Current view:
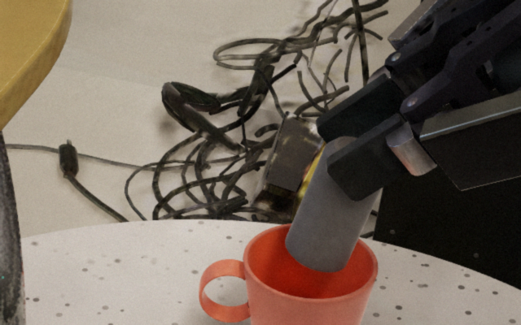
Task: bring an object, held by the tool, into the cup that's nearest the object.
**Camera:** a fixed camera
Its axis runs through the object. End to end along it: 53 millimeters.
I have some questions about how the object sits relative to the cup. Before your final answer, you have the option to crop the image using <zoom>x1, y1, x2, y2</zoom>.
<zoom>180, 75, 430, 325</zoom>
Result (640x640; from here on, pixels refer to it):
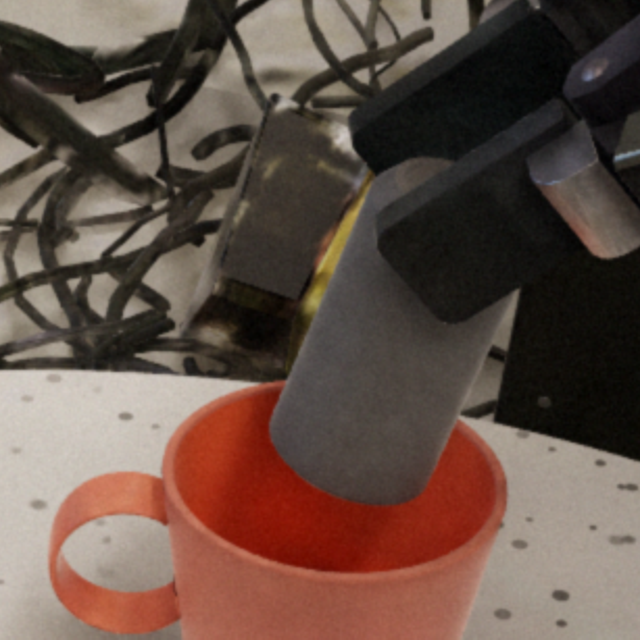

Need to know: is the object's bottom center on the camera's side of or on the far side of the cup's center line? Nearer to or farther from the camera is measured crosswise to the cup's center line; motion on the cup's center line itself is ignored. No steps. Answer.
camera's side

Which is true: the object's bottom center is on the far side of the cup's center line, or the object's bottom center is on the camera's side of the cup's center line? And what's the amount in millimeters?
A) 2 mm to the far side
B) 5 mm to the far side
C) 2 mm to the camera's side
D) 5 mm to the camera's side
C

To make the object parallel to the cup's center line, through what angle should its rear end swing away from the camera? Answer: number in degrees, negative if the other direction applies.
-2.4

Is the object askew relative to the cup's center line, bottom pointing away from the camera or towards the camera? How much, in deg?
2.4° towards

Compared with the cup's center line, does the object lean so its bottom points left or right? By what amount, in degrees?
15.3° left

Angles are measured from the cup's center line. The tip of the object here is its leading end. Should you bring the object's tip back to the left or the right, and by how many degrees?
The right, 15.3°

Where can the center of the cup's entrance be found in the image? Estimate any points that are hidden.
(335, 474)

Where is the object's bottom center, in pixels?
(344, 460)

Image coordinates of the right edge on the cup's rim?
(497, 491)

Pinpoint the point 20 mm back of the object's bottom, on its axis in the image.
(387, 363)

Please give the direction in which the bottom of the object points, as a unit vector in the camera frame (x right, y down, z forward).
[-0.33, 0.81, 0.48]

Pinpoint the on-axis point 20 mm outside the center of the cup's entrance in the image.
(345, 374)

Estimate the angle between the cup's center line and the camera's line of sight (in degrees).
55.0

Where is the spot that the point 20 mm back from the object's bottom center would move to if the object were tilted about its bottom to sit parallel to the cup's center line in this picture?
(355, 359)

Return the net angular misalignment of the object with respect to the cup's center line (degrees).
15.5
